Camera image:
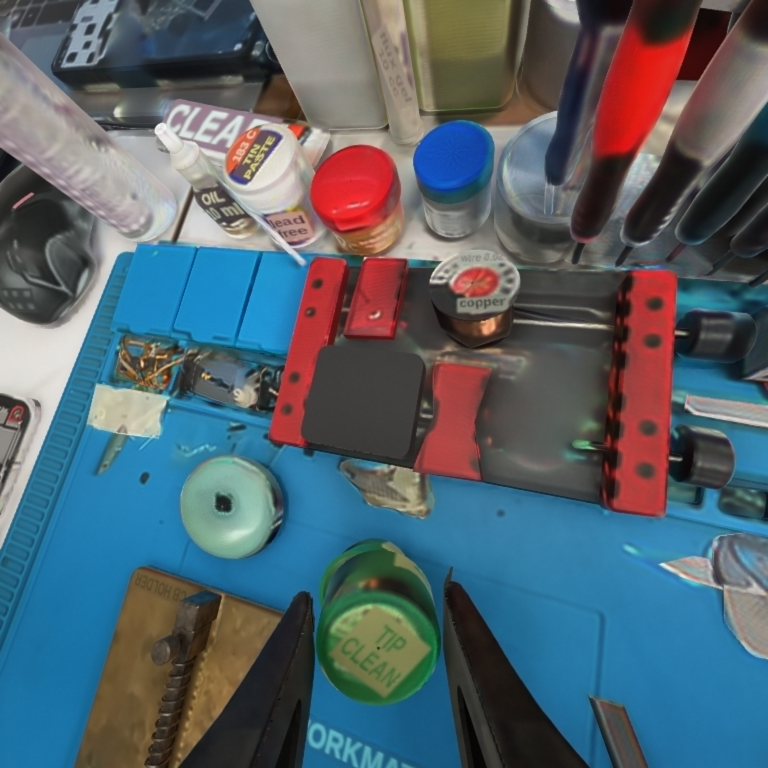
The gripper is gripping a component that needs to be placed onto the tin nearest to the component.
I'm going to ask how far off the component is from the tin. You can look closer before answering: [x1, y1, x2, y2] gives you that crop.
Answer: [290, 490, 520, 720]
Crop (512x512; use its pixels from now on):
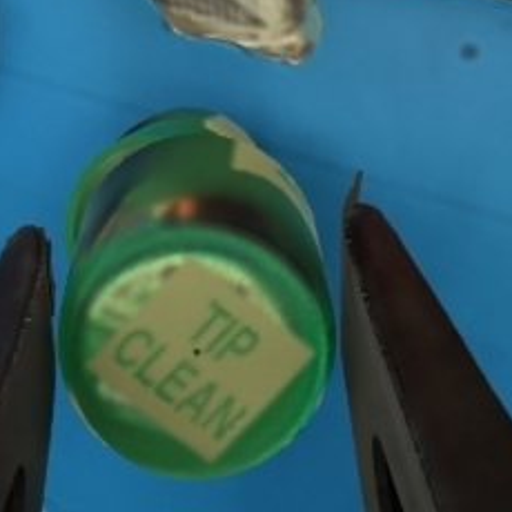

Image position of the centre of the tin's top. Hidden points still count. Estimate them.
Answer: [150, 234]

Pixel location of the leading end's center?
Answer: [198, 253]

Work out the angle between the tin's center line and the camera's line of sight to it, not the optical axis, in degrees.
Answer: 23

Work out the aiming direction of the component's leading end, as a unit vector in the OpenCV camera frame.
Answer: [-0.01, -0.01, 1.00]

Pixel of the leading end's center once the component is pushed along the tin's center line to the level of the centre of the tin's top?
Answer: [224, 221]

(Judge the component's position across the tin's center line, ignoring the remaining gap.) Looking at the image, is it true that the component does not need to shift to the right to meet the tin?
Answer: Yes

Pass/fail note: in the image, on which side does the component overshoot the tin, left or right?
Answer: Right

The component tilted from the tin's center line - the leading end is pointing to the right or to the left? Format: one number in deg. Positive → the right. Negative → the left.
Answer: -14

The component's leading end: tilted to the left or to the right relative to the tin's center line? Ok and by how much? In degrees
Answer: 14° left

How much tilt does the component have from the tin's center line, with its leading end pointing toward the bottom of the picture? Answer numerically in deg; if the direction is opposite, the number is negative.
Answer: -15

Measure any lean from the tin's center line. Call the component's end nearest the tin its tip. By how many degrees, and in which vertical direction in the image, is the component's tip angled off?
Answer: 15° up

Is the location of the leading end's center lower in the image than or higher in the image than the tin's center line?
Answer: Higher

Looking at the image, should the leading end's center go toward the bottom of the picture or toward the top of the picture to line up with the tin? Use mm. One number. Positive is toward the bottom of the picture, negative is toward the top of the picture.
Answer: 2.4

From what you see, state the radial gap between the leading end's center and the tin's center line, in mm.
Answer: 11.1
